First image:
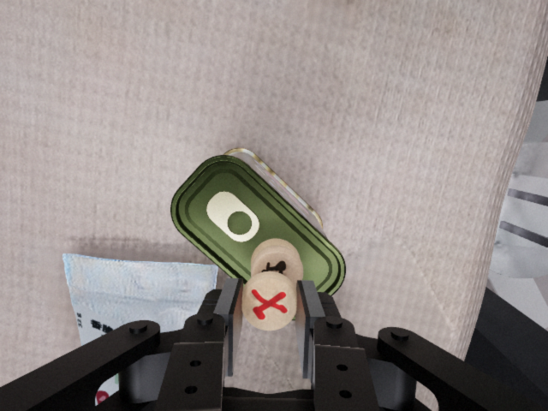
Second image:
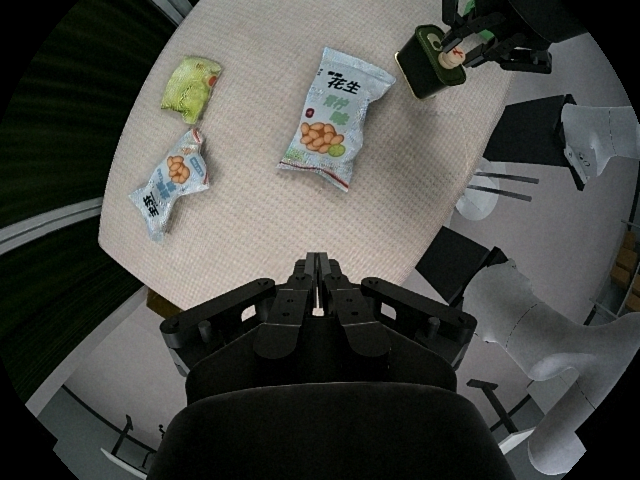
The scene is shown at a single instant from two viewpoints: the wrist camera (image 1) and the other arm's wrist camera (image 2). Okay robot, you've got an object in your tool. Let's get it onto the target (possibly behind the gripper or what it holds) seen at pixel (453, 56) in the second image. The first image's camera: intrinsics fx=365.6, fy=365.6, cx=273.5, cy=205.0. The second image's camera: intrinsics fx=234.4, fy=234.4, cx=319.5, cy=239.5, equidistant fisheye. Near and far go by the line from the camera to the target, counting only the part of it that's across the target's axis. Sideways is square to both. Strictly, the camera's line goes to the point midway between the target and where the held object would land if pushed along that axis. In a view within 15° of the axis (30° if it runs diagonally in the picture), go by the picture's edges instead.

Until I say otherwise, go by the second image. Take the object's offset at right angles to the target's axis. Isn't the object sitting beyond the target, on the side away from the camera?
No

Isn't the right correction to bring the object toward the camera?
No
